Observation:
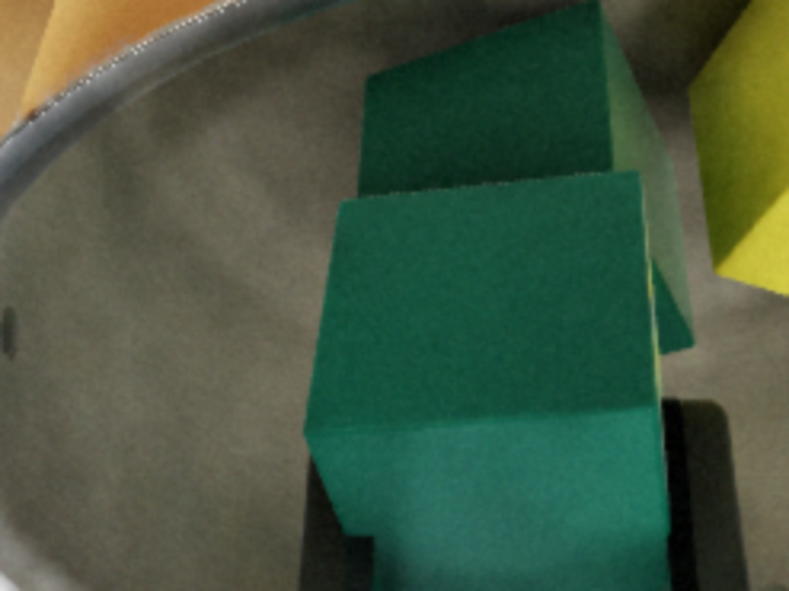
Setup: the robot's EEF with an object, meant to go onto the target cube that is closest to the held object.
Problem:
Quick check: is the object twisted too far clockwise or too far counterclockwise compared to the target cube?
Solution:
clockwise

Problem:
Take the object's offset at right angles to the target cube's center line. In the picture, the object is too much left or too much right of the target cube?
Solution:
Too much left

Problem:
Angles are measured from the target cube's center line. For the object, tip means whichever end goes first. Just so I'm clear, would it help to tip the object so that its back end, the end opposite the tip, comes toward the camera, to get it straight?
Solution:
No

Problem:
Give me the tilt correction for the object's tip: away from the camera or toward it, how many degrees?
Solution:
Toward the camera, 5°

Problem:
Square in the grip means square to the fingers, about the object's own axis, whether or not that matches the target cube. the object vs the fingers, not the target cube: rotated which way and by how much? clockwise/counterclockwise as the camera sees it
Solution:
counterclockwise, 7°

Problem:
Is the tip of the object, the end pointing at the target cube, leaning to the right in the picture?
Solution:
Yes

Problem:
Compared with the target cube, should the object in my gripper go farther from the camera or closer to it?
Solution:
It should go farther from the camera.

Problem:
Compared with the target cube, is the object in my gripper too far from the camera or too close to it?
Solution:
It's too close to the camera.
